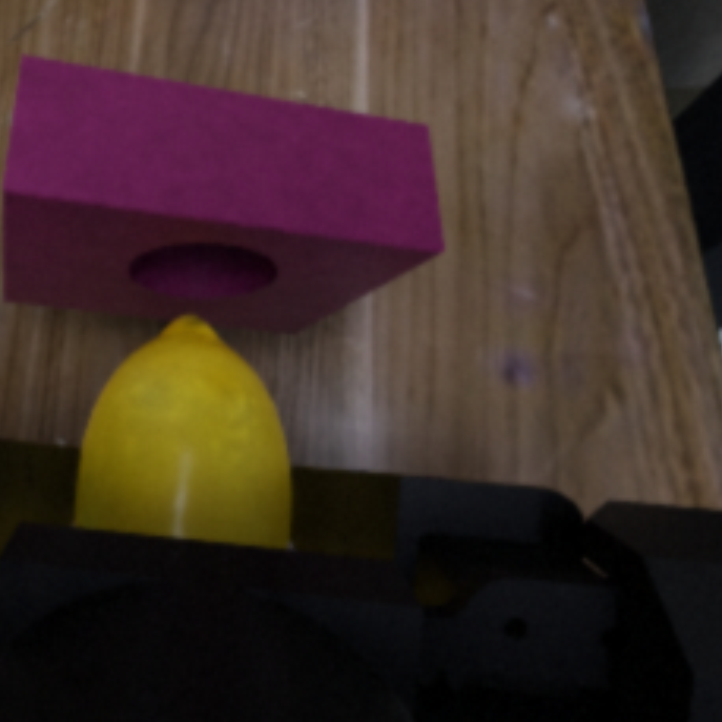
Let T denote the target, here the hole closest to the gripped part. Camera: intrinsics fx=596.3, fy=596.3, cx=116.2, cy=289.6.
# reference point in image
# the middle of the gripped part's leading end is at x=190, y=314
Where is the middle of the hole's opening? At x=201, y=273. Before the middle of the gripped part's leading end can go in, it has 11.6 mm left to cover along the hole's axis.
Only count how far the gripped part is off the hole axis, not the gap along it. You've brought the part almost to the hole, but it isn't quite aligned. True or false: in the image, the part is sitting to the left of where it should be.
True
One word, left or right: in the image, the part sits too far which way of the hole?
left
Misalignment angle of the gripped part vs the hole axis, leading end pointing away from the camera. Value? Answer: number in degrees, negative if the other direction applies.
-2
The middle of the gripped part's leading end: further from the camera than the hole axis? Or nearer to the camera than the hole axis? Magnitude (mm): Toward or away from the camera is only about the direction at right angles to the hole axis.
Can't tell exactly from this view: somewhere between 2.0 mm further and 13.0 mm further. I'd look again from closer, or from another side.
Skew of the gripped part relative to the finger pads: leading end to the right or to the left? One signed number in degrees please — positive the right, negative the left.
0
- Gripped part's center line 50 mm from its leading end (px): x=181, y=489
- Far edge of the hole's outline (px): x=200, y=298
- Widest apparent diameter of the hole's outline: 150 px
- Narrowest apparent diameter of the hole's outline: 55 px
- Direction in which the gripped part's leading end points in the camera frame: [0.08, -0.95, 0.31]
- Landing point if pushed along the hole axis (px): x=191, y=278
